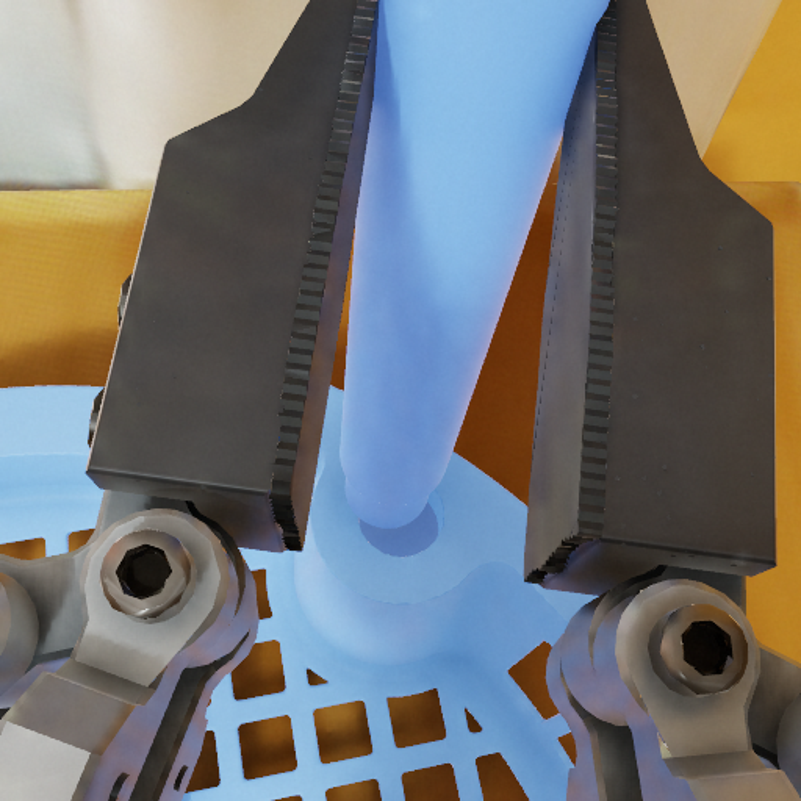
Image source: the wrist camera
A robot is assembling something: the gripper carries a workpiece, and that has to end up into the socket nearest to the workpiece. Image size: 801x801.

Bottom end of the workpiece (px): [386, 489]
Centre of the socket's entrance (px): [400, 513]
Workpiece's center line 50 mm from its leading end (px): [407, 386]
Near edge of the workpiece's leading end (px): [379, 529]
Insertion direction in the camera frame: [-0.06, 0.38, 0.92]
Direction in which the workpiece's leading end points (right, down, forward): [-0.08, 0.43, 0.90]
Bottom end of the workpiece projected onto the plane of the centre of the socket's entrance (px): [385, 494]
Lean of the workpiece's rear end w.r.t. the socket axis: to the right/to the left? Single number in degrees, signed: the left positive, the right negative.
-1
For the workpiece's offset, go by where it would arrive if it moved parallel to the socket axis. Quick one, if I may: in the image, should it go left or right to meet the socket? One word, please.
right
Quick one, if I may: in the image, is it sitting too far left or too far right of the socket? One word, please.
left
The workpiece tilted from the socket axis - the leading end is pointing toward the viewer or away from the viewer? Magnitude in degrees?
Toward, 3°
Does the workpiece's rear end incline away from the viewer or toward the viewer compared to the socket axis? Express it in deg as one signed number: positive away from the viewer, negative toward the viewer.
3
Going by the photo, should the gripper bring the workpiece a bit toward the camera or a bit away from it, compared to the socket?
A bit toward the camera, 3.6 mm.
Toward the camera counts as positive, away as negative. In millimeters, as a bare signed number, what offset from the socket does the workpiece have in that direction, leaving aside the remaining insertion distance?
-3.6
